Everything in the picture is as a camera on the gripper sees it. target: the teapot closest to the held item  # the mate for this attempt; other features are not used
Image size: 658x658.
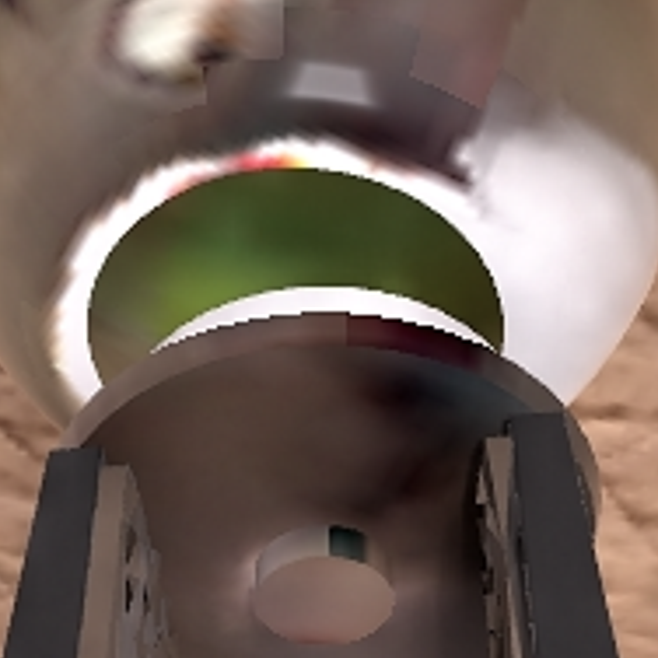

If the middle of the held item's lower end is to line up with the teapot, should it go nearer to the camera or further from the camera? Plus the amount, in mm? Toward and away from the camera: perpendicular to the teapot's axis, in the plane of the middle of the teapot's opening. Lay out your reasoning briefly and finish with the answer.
Leading end at (323,438), teapot at (295,337)
Gap along the axis ≈ 17.4 mm
Pushed straight in, it lands at (326,310)
Its miss has a component of 27.9 px nearer to the camera
Scale that way ≈ 8.17 px/mm
Offset = 27.9 / 8.17 = 3.4 mm
Answer: 3.4 mm further

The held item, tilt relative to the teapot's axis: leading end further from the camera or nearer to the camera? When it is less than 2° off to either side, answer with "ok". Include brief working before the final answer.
Leading end at (323,438)
10 mm back along its center line: (324,528)
If it were straight, that would be at (322,523)
The difference has a component of 5.1 px further from the camera
At about 8.66 px/mm, that's 5.1 / 8.66 = 0.6 mm
Its tail end leans asin(0.6 / 10) = 3° that way, so its leading end points nearer to the camera
Answer: Nearer

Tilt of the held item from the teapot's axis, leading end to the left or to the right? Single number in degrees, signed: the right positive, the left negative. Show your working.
Leading end at (323,438)
10 mm back along its center line: (324,528)
If it were straight, that would be at (322,523)
The difference has a component of 2.4 px to the right
At about 12.21 px/mm, that's 2.4 / 12.21 = 0.2 mm
Its tail end leans asin(0.2 / 10) = 1° that way, so its leading end points to the left
Answer: -1

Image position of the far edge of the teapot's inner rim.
(291,488)

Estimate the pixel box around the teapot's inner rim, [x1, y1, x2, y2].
[86, 165, 505, 487]

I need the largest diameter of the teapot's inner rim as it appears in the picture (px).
419

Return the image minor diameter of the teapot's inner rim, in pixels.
320

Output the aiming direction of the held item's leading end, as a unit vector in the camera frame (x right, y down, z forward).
[-0.02, -0.61, 0.79]

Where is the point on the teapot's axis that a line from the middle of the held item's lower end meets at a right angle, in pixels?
(290,466)
